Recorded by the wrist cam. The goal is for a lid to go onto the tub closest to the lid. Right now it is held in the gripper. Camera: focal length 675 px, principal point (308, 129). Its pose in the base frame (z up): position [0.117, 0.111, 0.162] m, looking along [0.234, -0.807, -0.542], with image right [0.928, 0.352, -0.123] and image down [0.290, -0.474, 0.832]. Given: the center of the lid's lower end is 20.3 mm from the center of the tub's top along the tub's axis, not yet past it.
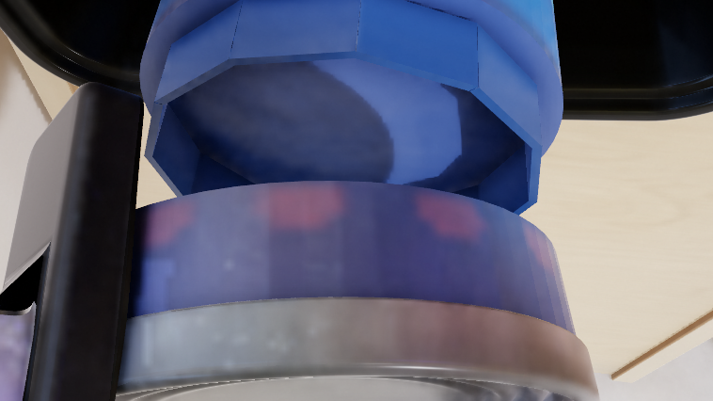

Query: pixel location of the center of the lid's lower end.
(306, 293)

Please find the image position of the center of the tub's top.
(337, 180)

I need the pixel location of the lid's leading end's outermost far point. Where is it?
(301, 354)

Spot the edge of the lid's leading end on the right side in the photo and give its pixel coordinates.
(543, 289)

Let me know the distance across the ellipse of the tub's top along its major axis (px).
399

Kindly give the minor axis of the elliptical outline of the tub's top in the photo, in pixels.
199

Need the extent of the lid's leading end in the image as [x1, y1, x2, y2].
[53, 180, 555, 355]

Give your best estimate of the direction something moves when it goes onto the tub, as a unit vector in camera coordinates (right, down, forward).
[0.12, -0.83, 0.54]

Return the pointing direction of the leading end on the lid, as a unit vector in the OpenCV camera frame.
[-0.03, -0.84, 0.53]

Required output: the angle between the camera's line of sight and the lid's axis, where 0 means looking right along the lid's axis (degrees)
71

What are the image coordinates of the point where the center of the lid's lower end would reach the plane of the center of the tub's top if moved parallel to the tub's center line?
(321, 177)

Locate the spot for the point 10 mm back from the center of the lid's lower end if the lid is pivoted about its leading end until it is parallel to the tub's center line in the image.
(298, 360)

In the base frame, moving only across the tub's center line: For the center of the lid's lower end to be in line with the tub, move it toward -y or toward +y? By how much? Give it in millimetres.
0.6 mm +y

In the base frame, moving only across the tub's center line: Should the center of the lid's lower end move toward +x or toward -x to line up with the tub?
+x

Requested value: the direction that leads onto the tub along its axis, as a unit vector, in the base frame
[0.00, 0.00, -1.00]

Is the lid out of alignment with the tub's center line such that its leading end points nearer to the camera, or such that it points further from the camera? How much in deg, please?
0 degrees

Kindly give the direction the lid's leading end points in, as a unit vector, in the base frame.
[-0.15, -0.04, -0.99]

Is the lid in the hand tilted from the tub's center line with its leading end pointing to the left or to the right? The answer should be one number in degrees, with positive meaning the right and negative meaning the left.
-9

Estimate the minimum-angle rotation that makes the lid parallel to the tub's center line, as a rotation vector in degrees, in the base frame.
[2, -8, 0]

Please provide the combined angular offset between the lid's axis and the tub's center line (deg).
9

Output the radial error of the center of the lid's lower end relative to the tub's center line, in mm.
2.7
